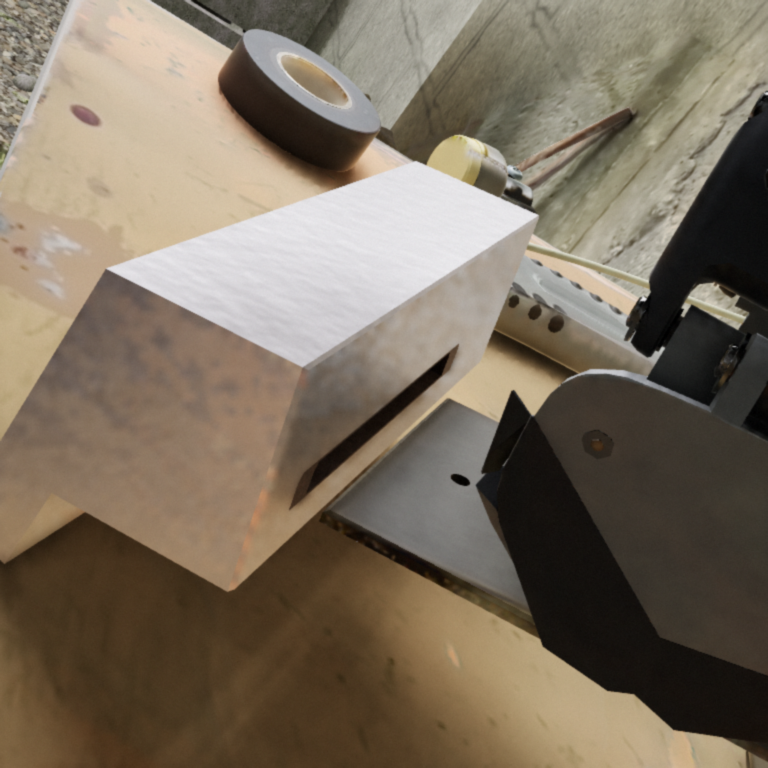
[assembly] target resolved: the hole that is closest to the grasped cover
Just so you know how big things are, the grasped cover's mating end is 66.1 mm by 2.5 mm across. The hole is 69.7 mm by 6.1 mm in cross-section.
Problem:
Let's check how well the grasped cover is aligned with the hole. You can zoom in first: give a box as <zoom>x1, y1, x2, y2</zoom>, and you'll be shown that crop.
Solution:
<zoom>170, 250, 540, 620</zoom>
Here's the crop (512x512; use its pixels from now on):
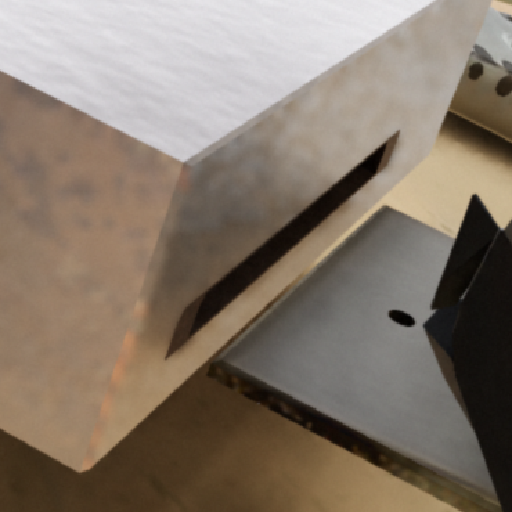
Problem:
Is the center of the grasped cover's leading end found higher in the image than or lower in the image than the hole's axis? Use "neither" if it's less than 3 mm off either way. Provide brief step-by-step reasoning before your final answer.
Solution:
Leading end at [305, 276], hole at [301, 225]
Gap along the axis ≈ 3.8 mm
Pushed straight in, it lands at [282, 264]
Its miss has a component of 43.4 px down in the image
Scale that way ≈ 7.17 px/mm
Offset = 43.4 / 7.17 = 6.1 mm
Answer: lower
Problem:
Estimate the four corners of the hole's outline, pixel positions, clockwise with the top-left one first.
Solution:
[203, 295], [388, 140], [375, 173], [188, 337]
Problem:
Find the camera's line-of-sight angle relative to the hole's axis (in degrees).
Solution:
78°
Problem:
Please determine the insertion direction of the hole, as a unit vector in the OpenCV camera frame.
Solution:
[-0.87, -0.43, 0.22]
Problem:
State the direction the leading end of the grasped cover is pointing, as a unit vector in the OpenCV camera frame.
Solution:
[-0.87, -0.44, 0.23]
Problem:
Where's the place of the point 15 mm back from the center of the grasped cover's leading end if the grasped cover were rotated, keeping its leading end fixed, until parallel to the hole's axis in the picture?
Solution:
[401, 325]
